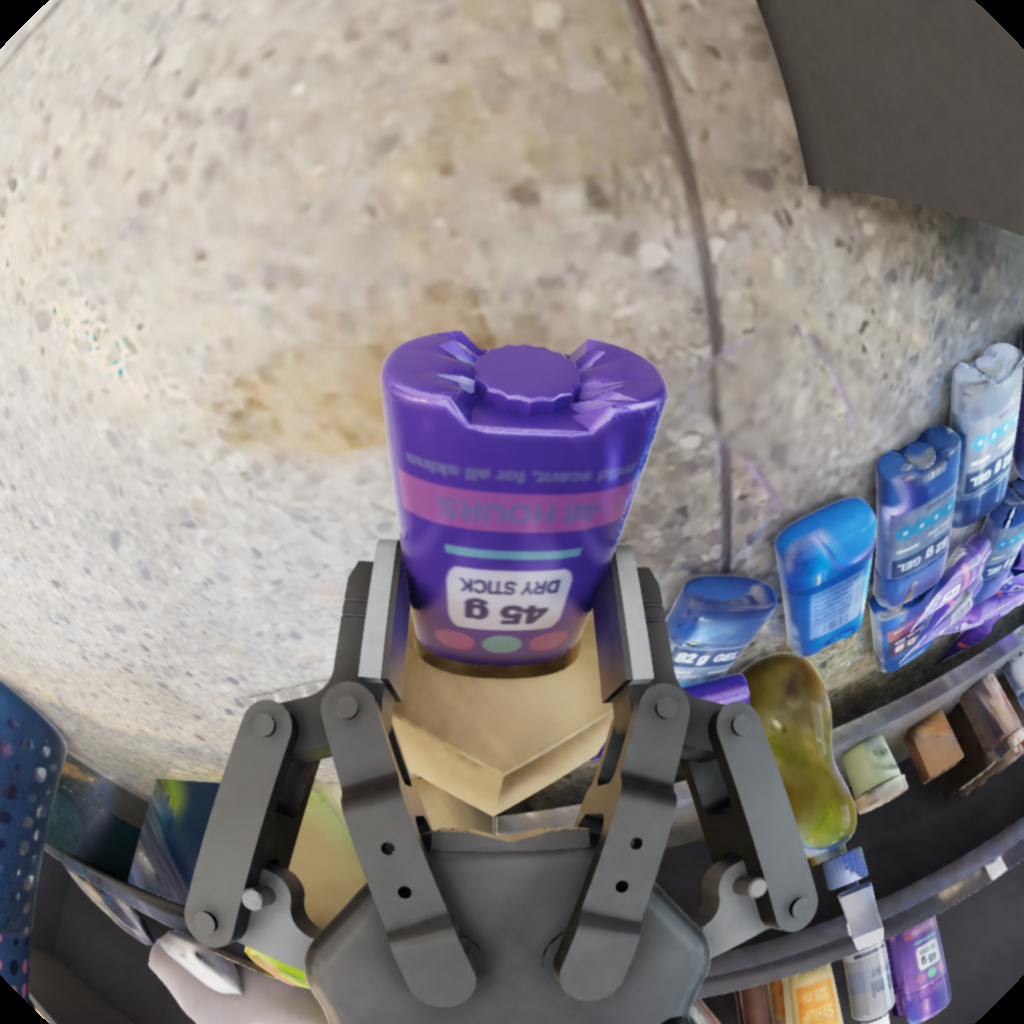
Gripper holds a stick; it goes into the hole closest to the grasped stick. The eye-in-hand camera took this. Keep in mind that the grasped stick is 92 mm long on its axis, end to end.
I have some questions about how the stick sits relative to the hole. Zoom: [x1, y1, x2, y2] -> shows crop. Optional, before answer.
[300, 300, 790, 790]
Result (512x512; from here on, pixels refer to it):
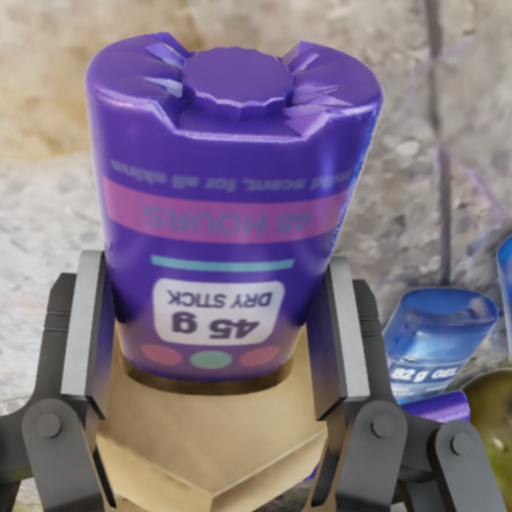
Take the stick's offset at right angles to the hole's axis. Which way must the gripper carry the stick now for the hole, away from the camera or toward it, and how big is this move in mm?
Toward the camera, 2 mm.
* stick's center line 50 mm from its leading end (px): (219, 232)
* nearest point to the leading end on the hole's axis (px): (207, 346)
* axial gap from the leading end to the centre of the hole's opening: 5 mm
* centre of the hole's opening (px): (206, 355)
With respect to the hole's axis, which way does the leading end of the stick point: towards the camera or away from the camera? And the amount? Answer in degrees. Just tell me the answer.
away, 9°
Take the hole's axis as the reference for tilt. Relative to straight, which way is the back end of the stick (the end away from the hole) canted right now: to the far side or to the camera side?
Camera side
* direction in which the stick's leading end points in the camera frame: [-0.08, 0.67, 0.74]
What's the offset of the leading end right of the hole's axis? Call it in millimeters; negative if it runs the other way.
0
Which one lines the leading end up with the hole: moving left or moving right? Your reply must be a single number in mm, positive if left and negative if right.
0
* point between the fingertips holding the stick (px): (213, 283)
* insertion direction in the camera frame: [-0.09, 0.78, 0.62]
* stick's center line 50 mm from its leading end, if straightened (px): (223, 207)
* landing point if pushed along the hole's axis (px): (206, 348)
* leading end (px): (207, 340)
